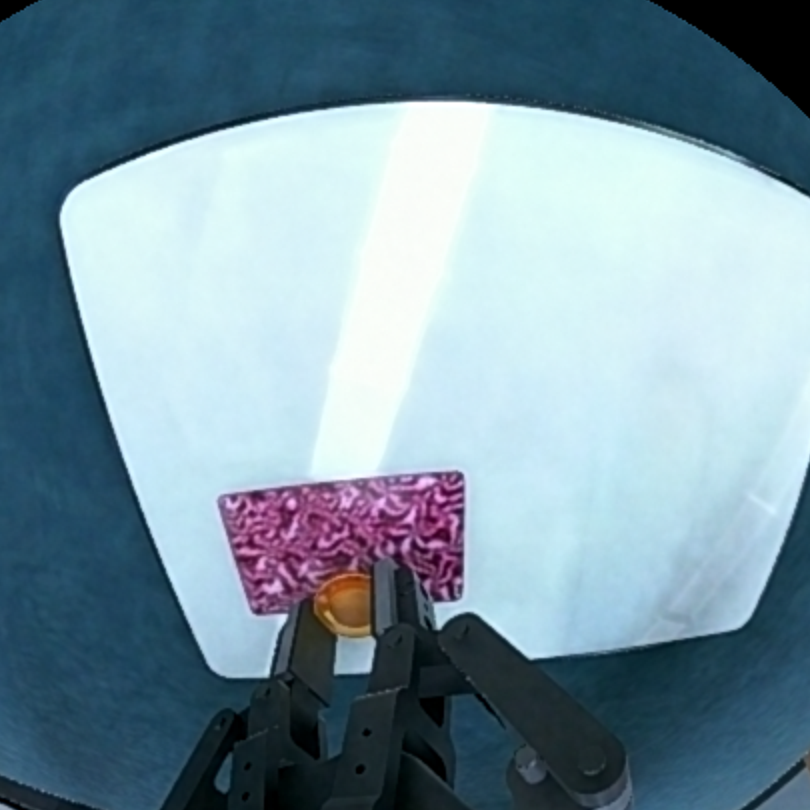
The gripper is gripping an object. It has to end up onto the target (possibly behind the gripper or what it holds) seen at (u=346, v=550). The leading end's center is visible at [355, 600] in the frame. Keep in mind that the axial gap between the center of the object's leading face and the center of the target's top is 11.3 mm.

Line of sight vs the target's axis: 33.3 degrees
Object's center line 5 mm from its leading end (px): [355, 609]
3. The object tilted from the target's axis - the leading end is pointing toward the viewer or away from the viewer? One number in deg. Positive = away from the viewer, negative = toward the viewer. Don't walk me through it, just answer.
-1.0
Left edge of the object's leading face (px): [315, 598]
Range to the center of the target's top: 16.8 cm
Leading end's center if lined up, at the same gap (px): [345, 568]
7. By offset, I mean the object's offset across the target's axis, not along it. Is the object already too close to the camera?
No
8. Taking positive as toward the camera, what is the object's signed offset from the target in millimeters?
-14.2 mm
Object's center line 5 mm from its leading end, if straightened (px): [355, 609]
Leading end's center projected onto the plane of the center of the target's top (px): [356, 582]
